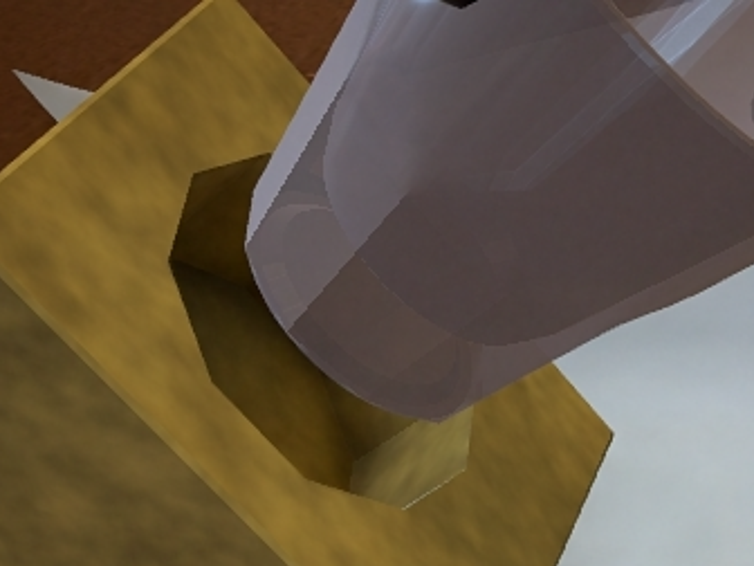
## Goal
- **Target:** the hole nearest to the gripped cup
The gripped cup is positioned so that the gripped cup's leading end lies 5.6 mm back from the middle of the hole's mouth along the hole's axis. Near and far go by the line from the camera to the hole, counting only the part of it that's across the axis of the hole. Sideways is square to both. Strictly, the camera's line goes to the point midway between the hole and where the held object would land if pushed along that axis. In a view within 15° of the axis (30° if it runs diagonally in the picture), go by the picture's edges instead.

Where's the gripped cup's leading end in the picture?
(364, 303)
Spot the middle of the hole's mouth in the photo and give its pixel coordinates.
(335, 327)
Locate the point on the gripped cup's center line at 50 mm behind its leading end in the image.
(655, 17)
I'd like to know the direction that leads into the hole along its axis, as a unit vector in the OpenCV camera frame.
[-0.74, 0.40, 0.54]
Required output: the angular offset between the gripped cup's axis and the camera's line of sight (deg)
59°
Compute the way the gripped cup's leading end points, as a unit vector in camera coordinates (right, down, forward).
[-0.68, 0.53, 0.50]
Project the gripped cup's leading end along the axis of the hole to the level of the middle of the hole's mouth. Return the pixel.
(333, 325)
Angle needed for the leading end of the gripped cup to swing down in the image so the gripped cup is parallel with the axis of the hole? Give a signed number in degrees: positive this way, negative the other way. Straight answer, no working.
-8
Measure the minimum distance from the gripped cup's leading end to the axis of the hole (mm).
0.3 mm
